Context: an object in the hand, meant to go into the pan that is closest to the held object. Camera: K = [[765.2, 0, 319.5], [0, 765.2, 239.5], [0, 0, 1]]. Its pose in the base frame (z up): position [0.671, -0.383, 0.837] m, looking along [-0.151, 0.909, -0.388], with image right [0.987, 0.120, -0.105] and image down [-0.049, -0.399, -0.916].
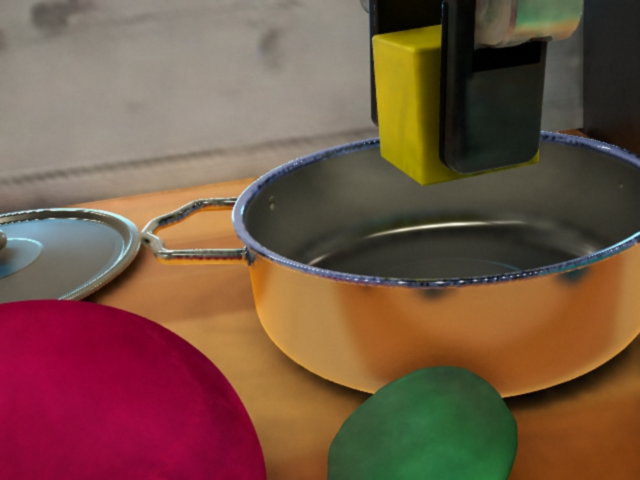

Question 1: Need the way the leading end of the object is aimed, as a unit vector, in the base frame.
[0.01, 0.00, -1.00]
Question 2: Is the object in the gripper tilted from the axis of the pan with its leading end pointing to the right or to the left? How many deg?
0.8 deg right
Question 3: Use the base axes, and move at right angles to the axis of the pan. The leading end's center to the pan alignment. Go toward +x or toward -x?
-x
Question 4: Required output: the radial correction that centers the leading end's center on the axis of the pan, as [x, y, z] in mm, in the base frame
[-3.6, -6.7, 0.0]
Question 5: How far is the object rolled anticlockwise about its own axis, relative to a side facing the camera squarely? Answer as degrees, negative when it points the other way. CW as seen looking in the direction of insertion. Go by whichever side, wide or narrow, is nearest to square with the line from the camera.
22.5
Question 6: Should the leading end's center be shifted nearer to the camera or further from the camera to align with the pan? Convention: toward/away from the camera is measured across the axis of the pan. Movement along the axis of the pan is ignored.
Nearer
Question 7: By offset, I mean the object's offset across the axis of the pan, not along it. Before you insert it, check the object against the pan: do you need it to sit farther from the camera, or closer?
Closer
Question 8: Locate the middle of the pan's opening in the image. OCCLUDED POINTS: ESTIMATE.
[442, 186]
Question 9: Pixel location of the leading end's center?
[456, 160]
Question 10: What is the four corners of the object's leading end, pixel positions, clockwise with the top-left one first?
[380, 157], [486, 137], [540, 164], [419, 188]
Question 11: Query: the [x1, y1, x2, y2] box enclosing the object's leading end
[380, 137, 540, 188]
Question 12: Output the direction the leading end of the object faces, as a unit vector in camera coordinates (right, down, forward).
[0.12, 0.92, 0.38]
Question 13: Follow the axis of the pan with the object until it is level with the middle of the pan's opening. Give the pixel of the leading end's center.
[456, 176]
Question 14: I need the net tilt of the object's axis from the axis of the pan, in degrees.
0.9
